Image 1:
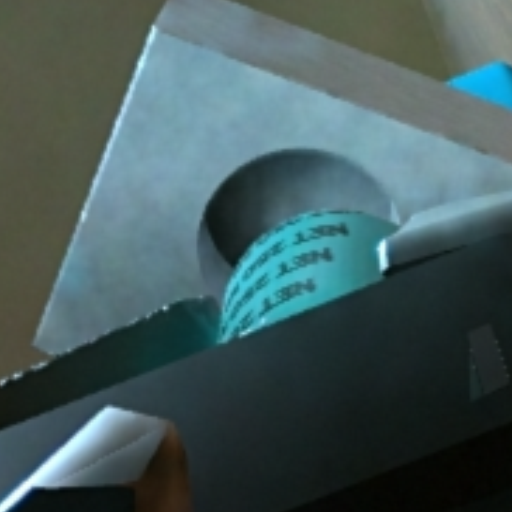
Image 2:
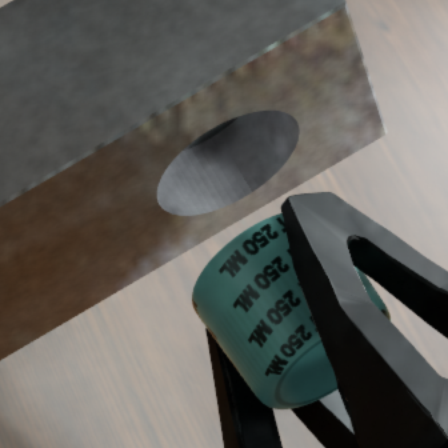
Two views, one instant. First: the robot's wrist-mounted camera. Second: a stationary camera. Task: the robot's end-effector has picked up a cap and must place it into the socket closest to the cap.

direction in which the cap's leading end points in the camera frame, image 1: [0.02, -0.21, 0.98]
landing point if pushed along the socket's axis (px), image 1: [332, 248]
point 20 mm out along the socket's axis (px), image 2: [273, 236]
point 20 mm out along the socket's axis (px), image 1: [302, 302]
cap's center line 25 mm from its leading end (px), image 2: [321, 351]
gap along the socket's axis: 22 mm
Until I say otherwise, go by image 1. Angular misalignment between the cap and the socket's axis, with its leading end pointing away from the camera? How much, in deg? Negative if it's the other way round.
1
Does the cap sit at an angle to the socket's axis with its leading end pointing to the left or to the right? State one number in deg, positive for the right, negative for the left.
4
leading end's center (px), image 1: [339, 312]
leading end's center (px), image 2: [257, 259]
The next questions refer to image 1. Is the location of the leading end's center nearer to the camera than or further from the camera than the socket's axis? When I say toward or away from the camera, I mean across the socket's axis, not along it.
further
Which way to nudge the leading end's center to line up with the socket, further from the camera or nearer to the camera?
nearer
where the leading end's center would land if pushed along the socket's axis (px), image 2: [209, 179]
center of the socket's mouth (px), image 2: [228, 164]
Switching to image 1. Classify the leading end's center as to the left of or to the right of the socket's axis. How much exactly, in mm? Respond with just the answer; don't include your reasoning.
right, 5 mm
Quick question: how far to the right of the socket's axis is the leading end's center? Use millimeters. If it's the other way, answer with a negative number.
5
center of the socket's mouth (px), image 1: [300, 245]
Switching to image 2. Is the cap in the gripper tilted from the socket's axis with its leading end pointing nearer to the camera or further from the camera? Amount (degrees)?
further, 1°
